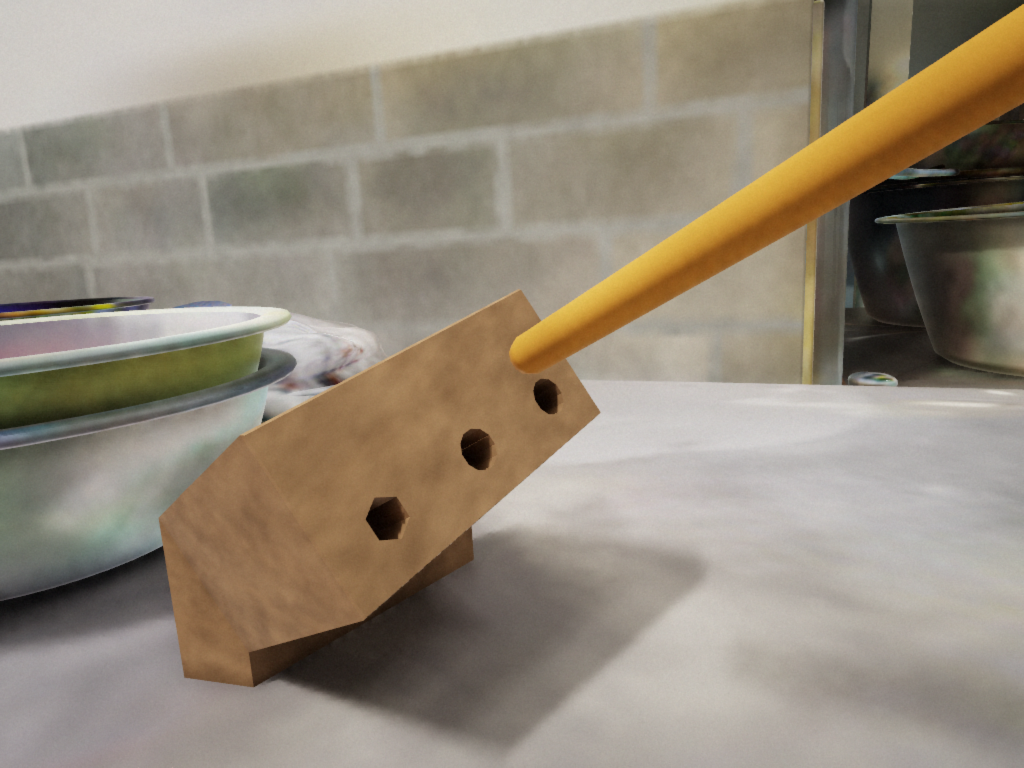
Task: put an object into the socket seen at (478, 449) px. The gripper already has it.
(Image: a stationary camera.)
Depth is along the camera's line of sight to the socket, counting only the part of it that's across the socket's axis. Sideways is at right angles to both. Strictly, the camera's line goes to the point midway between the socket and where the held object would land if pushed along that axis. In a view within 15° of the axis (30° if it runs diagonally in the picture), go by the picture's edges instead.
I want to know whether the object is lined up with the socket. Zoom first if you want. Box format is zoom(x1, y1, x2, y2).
zoom(340, 240, 680, 580)
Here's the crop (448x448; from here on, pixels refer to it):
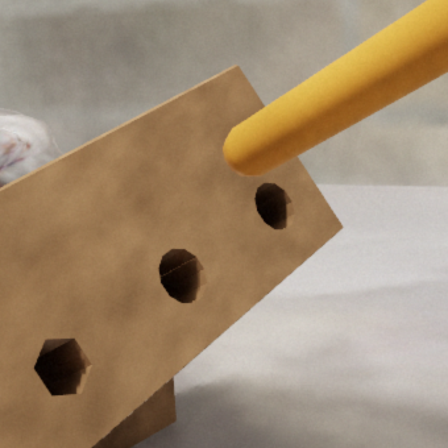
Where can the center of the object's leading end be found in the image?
(240, 155)
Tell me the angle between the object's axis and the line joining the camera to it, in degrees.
46°
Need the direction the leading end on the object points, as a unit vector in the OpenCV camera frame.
[-0.60, 0.34, 0.72]
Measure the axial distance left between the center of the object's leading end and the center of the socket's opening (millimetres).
23 mm
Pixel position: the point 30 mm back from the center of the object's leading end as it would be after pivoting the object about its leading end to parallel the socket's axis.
(438, 26)
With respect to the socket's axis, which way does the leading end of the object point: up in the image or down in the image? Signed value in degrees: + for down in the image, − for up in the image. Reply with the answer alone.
-1
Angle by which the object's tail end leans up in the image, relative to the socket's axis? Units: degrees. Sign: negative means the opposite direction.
-1
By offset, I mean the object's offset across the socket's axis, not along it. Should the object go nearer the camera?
No
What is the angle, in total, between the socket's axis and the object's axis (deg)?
2°
